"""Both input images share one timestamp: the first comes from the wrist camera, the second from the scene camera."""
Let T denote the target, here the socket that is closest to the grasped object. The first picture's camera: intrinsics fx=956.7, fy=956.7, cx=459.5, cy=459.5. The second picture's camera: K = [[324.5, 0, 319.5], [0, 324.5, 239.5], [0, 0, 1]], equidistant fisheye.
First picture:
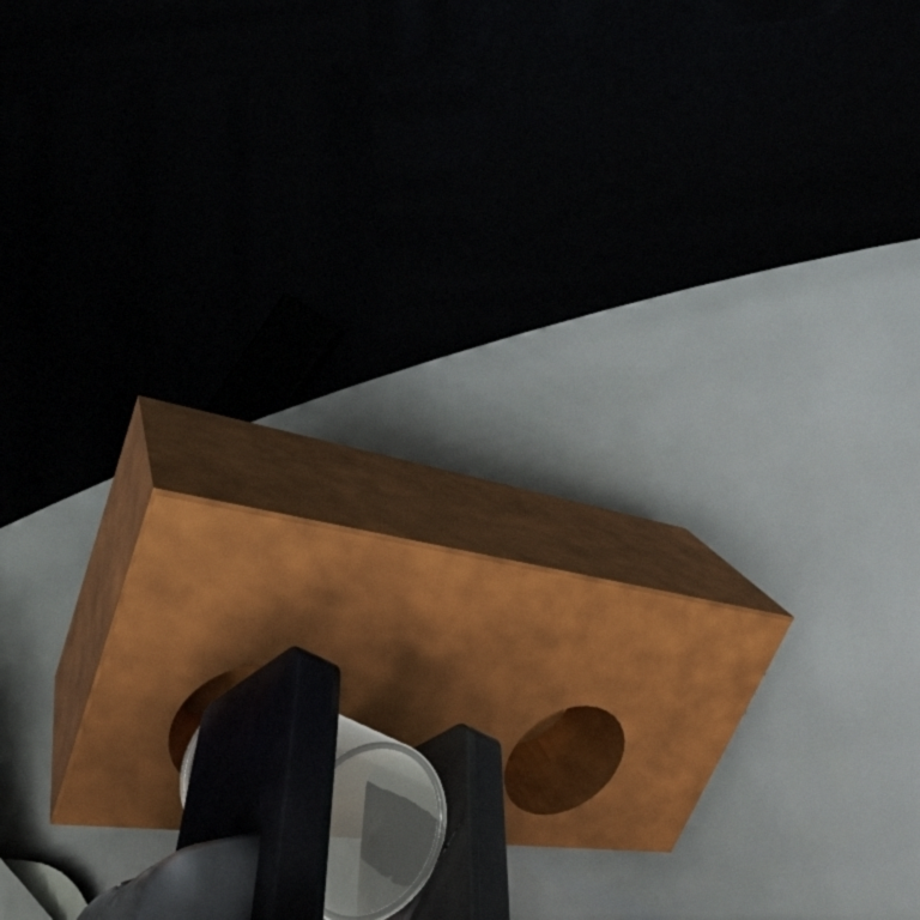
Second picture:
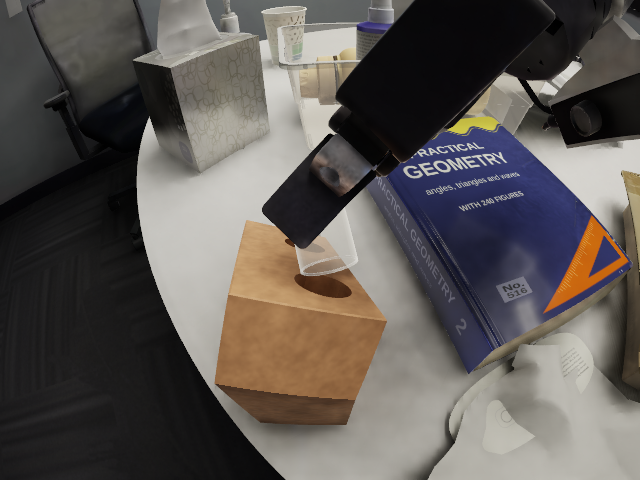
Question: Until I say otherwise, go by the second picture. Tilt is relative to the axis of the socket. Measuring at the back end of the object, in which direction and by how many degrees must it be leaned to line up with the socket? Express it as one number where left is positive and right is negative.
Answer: -28.0°
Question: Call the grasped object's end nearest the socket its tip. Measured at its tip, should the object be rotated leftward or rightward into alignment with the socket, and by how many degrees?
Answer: Leftward, 28.0°
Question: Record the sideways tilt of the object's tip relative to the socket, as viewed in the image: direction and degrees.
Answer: Right, 28.0°
